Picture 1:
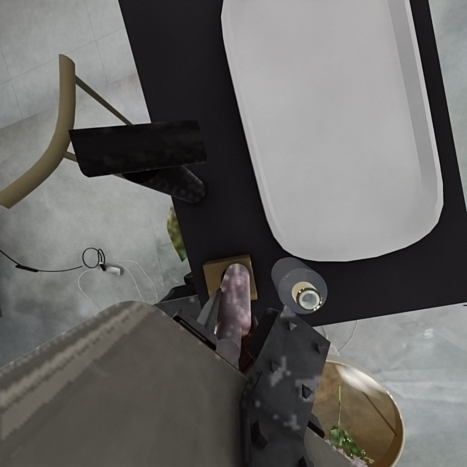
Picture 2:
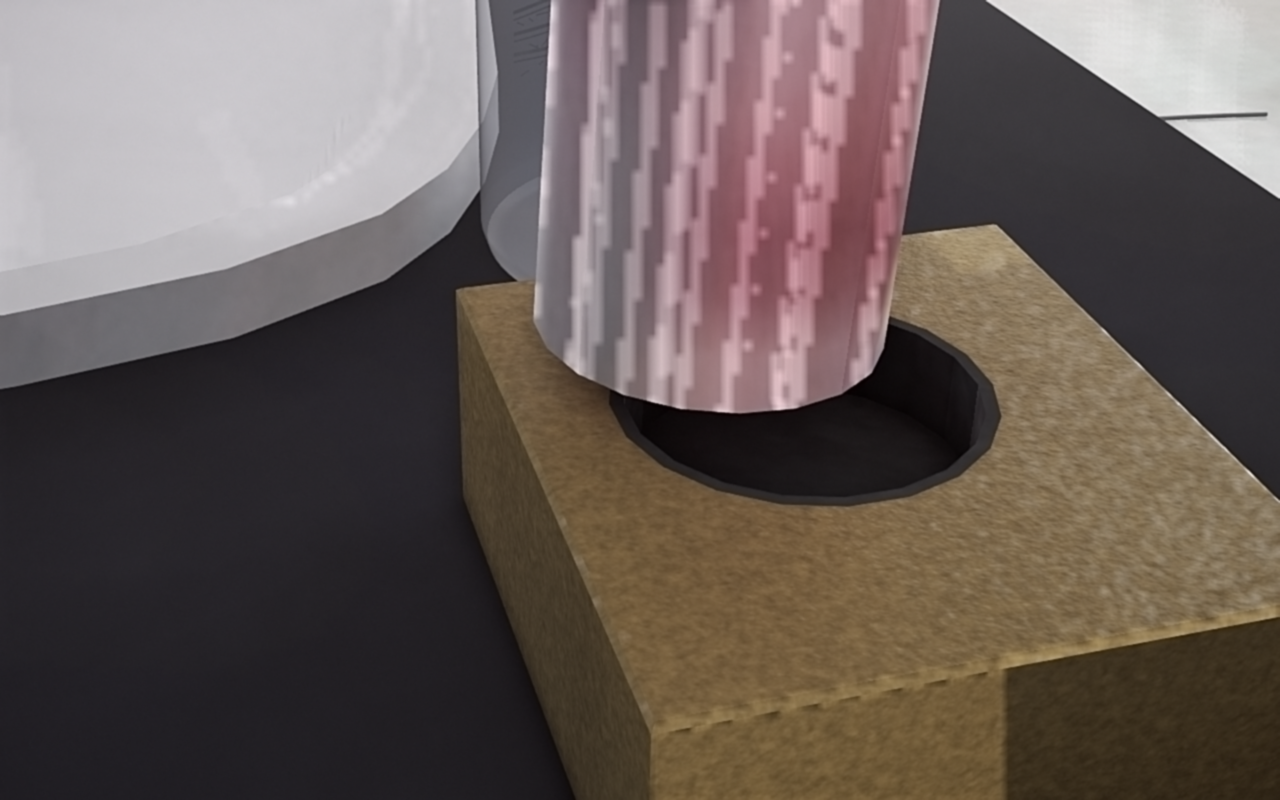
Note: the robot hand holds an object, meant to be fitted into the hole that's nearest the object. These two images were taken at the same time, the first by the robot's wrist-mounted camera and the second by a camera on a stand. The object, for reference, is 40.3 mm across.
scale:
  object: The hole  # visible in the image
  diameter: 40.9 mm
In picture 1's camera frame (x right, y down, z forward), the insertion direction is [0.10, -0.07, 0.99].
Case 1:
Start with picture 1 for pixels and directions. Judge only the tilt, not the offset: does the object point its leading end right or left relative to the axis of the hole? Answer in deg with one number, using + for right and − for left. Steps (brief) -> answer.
Leading end at (237, 275)
50 mm back along its center line: (235, 289)
If it were straight, that would be at (234, 287)
The difference has a component of 1.0 px right
At about 0.73 px/mm, that's 1.0 / 0.73 = 1.4 mm
Its tail end leans asin(1.4 / 50) = 2° that way, so its leading end points left
So: -2

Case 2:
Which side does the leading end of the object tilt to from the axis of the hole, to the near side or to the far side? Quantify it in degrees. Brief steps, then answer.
If it were straight, the object would be seen about 20° from end-on
It's seen about 23° from end-on
Its tail end leans 23 - 20 = 3° to the far side, so its leading end points to the near side
So: Near side, 3°

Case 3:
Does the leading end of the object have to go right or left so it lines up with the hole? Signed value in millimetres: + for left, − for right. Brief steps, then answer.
Leading end at (237, 275), hole at (233, 279)
Gap along the axis ≈ 5.4 mm
Pushed straight in, it lands at (237, 273)
Its miss has a component of 2.9 px right
Scale that way ≈ 0.57 px/mm
Offset = 2.9 / 0.57 = 5.1 mm
So: 5.1

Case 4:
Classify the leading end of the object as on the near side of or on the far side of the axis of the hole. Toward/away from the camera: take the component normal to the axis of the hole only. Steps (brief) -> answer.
Picture 1: leading end at (237, 275), hole at (233, 279)
Picture 2: leading end at (708, 321), hole at (803, 393)
Let g be the gap along the axis, d the offset away from picture 1's camera, and s the offset to the right in picture 1
s ≈ 5.1 mm
In picture 1 it looks -8.9 mm out along the axis: 0.38 g + 0.93 d - 0.02 s = -8.9
In picture 2 it looks 7.5 mm out along the axis: 0.85 g - 0.01 d + 0.52 s = 7.5
Solving: g = 5.6 mm, d = -11.7 mm
So: Near side

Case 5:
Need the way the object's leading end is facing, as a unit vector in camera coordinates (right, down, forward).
[0.09, -0.13, 0.99]

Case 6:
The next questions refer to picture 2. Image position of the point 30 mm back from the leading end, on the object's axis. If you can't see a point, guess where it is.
(734, 76)

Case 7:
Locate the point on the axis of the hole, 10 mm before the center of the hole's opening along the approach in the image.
(809, 317)

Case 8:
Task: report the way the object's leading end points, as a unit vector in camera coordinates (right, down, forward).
[-0.08, 0.86, 0.51]

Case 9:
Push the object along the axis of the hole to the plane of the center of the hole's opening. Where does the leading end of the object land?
(706, 361)
